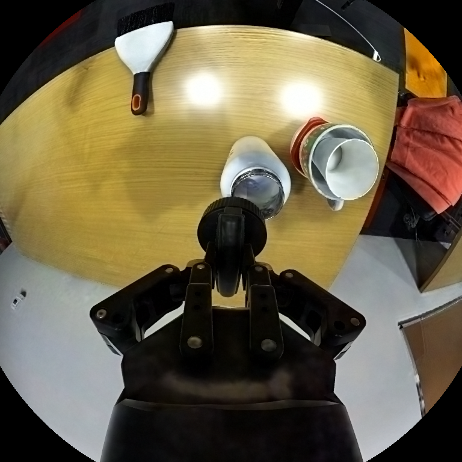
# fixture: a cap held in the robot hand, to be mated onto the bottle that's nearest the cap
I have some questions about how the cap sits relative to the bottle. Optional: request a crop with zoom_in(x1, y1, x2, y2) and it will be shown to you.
zoom_in(140, 140, 310, 310)
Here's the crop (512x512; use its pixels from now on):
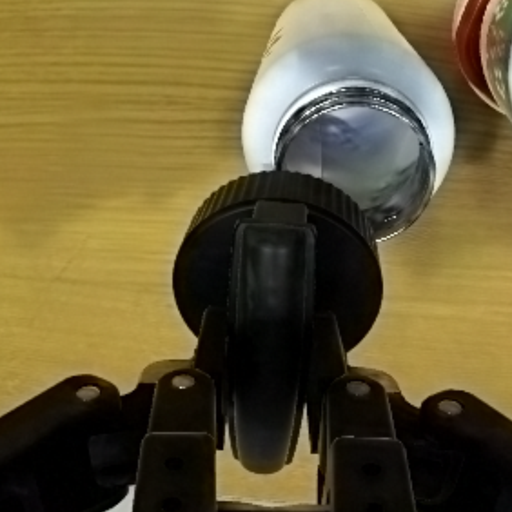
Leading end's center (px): [280, 258]
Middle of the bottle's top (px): [356, 179]
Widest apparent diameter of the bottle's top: 160 px
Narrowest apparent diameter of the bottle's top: 144 px
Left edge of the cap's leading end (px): [186, 258]
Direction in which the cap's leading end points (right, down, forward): [0.07, -0.56, 0.83]
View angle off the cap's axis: 32°
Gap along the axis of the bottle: 0.0201 m
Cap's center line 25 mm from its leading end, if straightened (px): [276, 302]
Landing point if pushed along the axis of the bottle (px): [283, 229]
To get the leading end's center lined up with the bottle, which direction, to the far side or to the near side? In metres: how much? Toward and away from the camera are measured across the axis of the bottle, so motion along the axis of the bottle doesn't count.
0.0209 m to the near side
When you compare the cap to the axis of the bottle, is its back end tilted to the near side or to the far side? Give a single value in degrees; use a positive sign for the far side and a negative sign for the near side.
-1
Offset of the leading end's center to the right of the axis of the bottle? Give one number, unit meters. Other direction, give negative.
-0.0270
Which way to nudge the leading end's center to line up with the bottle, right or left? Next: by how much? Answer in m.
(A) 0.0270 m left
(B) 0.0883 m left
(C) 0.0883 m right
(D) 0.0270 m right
D
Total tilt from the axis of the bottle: 1°
